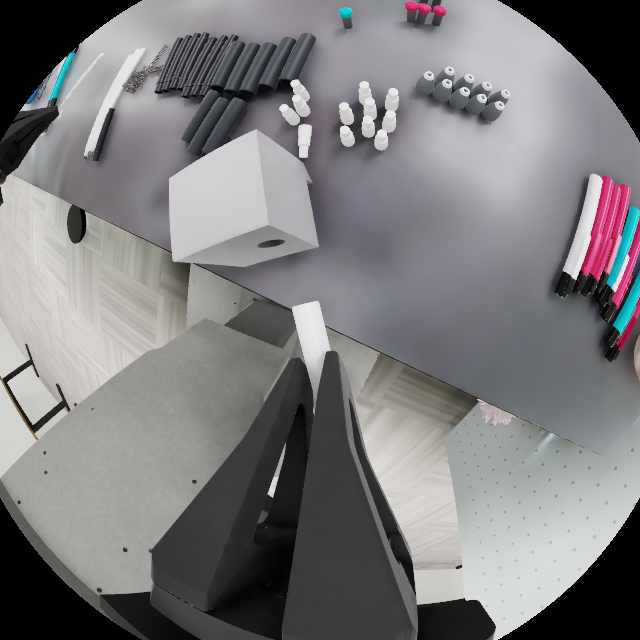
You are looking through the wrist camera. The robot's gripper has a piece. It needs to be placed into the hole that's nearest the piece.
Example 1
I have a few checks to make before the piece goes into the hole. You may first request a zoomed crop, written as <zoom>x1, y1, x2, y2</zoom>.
<zoom>180, 200, 380, 400</zoom>
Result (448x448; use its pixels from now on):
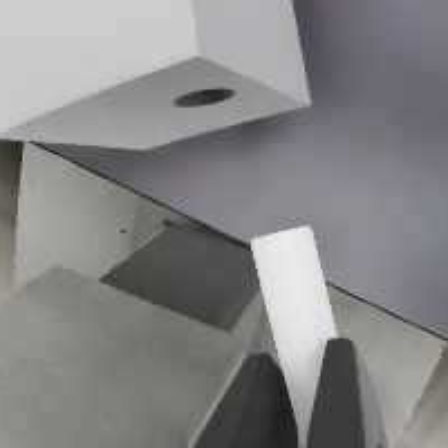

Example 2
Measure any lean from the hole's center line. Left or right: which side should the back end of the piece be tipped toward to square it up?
Left

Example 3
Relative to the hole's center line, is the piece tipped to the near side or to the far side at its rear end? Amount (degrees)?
Near side, 2°

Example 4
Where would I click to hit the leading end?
x=280, y=232

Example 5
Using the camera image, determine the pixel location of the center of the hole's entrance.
x=204, y=98

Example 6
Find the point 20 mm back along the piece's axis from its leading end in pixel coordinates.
x=310, y=358

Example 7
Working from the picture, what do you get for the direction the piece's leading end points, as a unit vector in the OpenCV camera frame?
[-0.23, -0.97, -0.06]

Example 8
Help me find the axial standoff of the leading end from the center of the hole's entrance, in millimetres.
23.2 mm

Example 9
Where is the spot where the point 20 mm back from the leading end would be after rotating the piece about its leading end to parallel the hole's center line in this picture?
x=303, y=359

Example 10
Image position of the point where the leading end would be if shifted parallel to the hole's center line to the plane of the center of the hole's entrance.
x=254, y=86
